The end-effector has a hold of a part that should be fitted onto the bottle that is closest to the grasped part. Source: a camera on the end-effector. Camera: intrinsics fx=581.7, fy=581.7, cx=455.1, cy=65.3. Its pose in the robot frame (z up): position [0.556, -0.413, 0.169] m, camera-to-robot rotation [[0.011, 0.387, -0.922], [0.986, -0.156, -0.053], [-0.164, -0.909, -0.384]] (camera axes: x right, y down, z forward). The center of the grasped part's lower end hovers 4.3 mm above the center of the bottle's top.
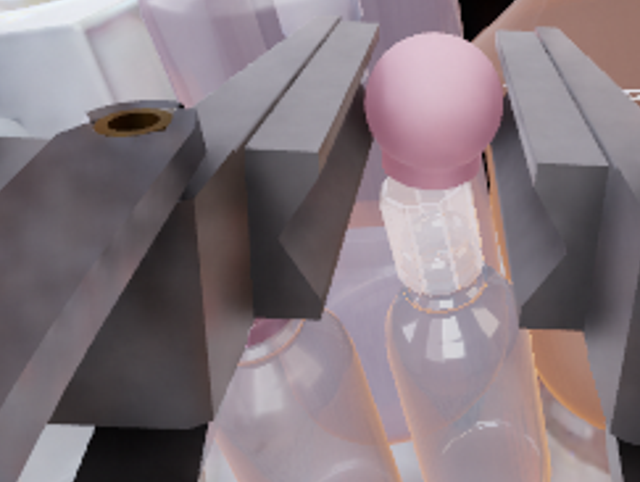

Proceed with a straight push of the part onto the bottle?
Not yet. Tilt the part's top 13 deg left and 3 deg farther from the camera, pivoting on its bottom. Shift the part 2.1 mm left. Then slide it straight on.

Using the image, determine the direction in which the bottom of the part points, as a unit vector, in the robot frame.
[-0.03, -0.23, -0.97]

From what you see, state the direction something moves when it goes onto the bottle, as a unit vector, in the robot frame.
[0.00, 0.00, -1.00]
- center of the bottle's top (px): (424, 181)
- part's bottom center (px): (431, 161)
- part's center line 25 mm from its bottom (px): (437, 41)
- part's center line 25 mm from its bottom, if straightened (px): (405, 41)
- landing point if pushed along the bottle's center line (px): (434, 179)
